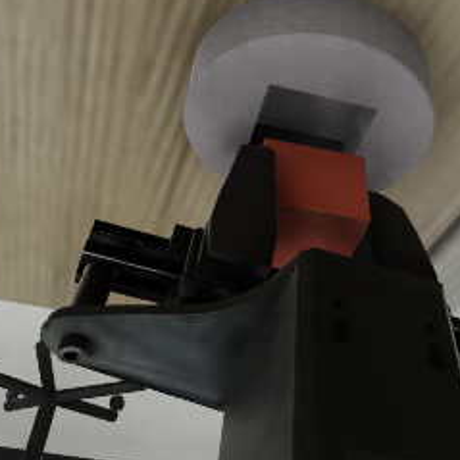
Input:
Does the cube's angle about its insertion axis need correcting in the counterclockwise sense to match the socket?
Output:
No.

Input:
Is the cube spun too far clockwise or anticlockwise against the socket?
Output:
anticlockwise

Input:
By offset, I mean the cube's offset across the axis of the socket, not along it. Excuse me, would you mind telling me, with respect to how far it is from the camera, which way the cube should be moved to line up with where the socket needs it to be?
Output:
Nearer the camera

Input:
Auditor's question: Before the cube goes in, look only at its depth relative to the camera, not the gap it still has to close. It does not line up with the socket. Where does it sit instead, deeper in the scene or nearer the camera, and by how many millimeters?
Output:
Deeper in the scene, 12 mm

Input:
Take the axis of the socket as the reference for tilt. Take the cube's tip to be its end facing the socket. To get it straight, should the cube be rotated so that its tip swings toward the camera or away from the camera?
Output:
Toward the camera

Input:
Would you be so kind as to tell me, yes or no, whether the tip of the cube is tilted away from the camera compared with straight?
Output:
Yes
